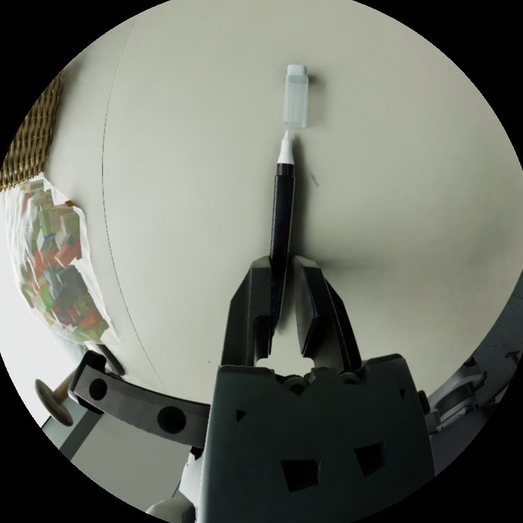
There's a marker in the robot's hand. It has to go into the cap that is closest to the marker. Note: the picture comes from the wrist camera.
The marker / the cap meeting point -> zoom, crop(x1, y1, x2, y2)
crop(250, 100, 350, 200)
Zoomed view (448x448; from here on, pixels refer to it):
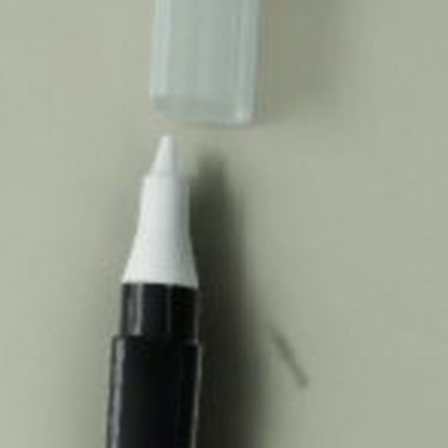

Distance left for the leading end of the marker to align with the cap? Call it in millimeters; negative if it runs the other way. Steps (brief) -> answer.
Leading end at (168, 134), cap at (201, 110)
Gap along the axis ≈ 2.7 mm
Pushed straight in, it lands at (169, 112)
Its miss has a component of 31.4 px left
Scale that way ≈ 9.55 px/mm
Offset = 31.4 / 9.55 = 3.3 mm
Answer: -3.3

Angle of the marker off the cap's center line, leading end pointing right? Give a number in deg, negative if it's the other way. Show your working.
Leading end at (168, 134)
30 mm back along its center line: (153, 399)
If it were straight, that would be at (148, 398)
The difference has a component of 5.1 px right
At about 9.19 px/mm, that's 5.1 / 9.19 = 0.6 mm
Its back end leans asin(0.6 / 30) = 1° that way, so its leading end points left
Answer: -1

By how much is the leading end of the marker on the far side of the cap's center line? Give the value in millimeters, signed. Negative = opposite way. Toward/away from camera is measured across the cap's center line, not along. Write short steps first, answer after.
Leading end at (168, 134), cap at (201, 110)
Gap along the axis ≈ 2.7 mm
Pushed straight in, it lands at (169, 112)
Its miss has a component of 5.0 px to the far side
Scale that way ≈ 2.33 px/mm
Offset = 5.0 / 2.33 = 2.1 mm
Answer: 2.1
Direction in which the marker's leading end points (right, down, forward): [0.05, -0.91, -0.42]
